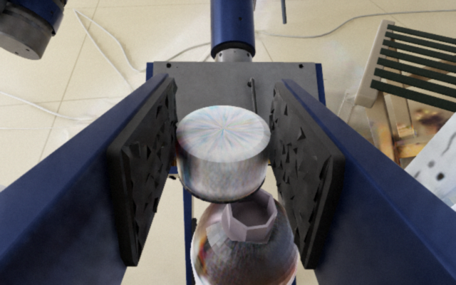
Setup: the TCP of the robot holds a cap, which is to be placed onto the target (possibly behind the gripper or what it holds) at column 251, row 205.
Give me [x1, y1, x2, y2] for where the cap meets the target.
[90, 45, 330, 285]
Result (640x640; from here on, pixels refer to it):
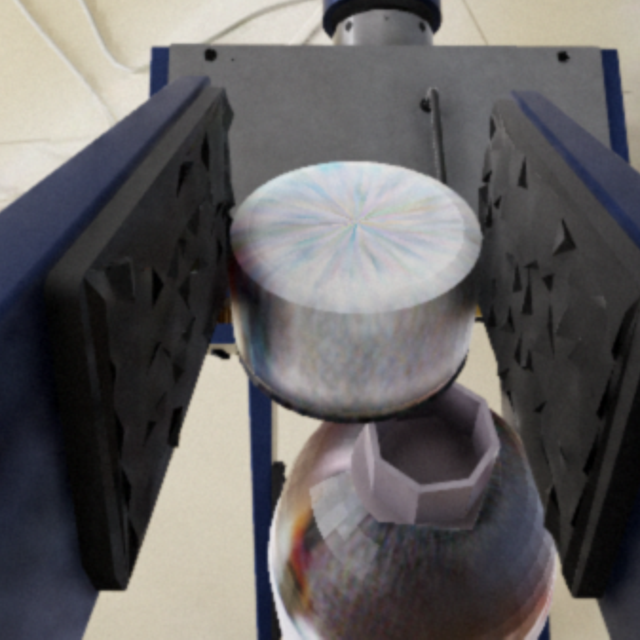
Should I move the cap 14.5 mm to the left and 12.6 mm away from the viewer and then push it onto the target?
Not yet. That move goes the wrong way. Swing the cap's rear end 8 deg toward the viewer, pivoting on its lower end. Shift the cap 14.5 mm to the right and 12.6 mm away from the viewer. Then guide it straight on.
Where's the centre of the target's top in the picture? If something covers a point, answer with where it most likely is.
(432, 429)
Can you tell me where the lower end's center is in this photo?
(353, 329)
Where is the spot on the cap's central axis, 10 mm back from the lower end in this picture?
(354, 274)
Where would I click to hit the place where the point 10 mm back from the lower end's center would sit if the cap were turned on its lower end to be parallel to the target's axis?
(354, 282)
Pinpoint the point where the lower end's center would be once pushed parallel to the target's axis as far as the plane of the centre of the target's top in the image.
(349, 479)
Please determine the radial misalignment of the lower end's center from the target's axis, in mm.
19.2
